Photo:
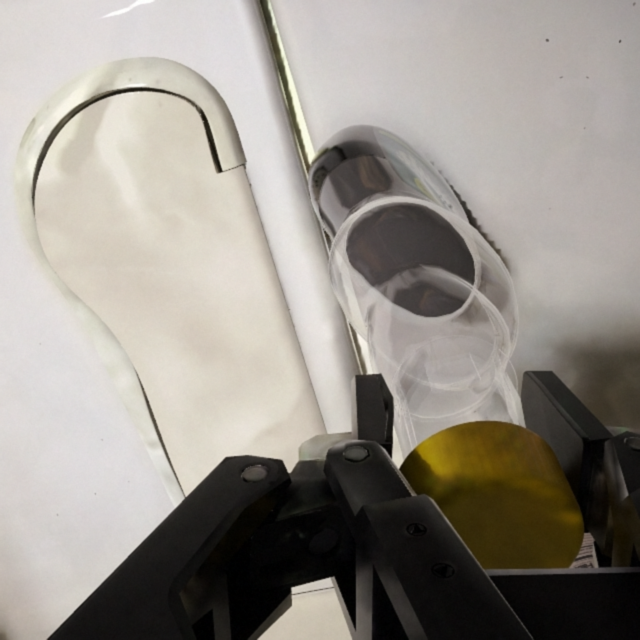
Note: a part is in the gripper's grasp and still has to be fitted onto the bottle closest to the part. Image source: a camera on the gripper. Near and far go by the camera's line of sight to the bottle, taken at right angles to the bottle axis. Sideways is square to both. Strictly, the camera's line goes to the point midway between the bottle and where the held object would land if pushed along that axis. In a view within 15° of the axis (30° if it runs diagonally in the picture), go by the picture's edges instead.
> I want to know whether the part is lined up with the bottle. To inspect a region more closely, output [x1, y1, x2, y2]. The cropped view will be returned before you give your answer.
[280, 330, 570, 620]
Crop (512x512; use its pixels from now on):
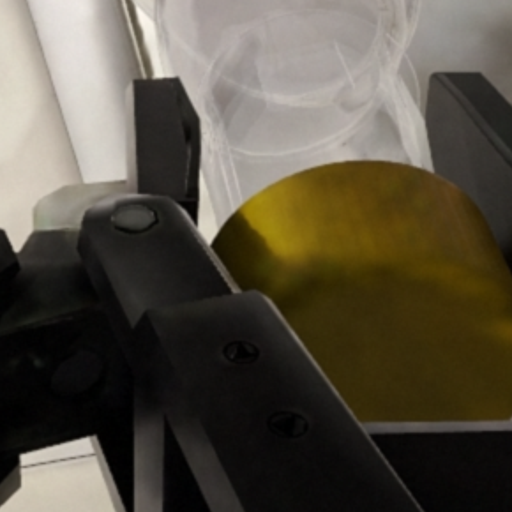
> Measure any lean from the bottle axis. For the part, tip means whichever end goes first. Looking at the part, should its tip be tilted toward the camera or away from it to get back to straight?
away
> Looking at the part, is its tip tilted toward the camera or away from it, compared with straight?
toward
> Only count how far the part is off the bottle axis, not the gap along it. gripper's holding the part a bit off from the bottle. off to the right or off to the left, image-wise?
to the left
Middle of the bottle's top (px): [329, 180]
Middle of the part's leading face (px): [346, 274]
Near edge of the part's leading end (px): [308, 165]
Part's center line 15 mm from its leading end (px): [376, 371]
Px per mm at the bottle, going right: 7.5
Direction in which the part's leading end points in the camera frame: [-0.01, -0.48, 0.87]
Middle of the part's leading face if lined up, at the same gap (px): [361, 271]
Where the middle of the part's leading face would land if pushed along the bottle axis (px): [316, 183]
